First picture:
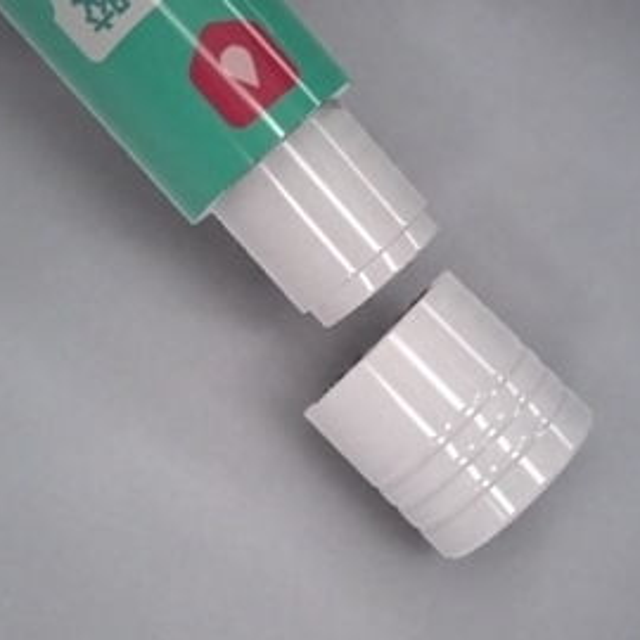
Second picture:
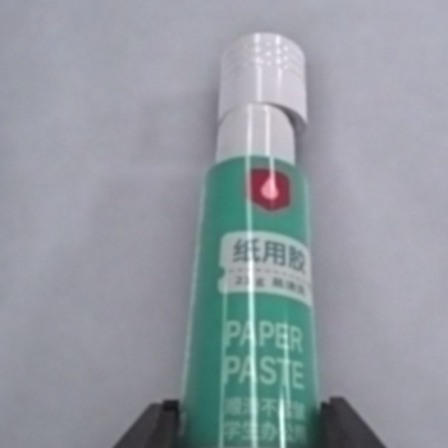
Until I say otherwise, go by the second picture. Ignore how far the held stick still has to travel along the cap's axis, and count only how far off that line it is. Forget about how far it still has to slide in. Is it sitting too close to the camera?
Yes
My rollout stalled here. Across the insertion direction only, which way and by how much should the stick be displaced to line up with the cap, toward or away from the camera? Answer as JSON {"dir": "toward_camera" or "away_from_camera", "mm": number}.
{"dir": "away_from_camera", "mm": 9.0}
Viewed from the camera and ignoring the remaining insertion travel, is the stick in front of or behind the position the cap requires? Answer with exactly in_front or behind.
in_front
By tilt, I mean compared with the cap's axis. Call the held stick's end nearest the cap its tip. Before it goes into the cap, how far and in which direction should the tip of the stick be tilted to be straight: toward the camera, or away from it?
7° toward the camera
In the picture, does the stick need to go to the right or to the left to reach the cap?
It needs to go to the right.
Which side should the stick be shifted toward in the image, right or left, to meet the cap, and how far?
Right, 1.7 mm
